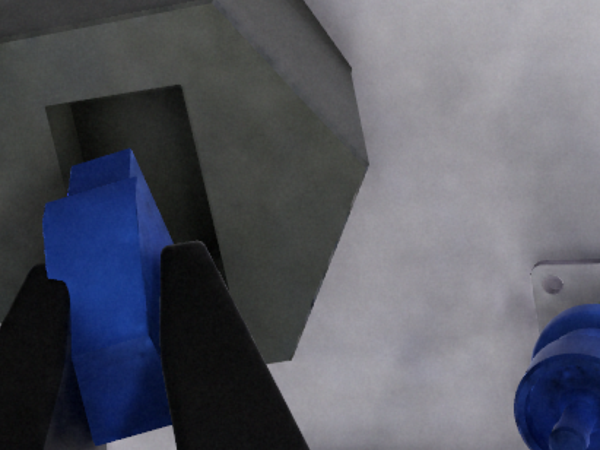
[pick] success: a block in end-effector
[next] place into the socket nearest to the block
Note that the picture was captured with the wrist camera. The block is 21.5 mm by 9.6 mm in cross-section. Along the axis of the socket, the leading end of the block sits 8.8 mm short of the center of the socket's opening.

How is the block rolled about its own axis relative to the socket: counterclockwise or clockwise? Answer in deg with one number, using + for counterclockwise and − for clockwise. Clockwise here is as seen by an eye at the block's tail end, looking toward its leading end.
9
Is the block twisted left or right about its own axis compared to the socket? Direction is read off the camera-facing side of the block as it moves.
Left
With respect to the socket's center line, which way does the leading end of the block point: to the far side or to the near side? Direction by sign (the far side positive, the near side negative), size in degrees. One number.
-6
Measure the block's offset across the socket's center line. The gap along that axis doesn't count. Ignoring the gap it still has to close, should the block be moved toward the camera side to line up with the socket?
No
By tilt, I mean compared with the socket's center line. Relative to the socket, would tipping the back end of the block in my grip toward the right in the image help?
No
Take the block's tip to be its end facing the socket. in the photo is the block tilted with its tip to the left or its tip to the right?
left
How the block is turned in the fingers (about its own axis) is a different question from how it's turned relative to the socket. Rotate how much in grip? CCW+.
-10°
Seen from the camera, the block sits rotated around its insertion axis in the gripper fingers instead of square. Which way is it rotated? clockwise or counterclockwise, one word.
counterclockwise
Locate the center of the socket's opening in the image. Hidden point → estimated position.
[140, 207]
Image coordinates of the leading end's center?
[134, 230]
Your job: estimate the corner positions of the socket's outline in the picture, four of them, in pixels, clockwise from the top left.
[43, 106], [182, 80], [232, 305], [99, 328]
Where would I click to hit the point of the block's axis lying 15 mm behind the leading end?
[128, 315]
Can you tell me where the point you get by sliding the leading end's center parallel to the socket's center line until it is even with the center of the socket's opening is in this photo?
[139, 194]
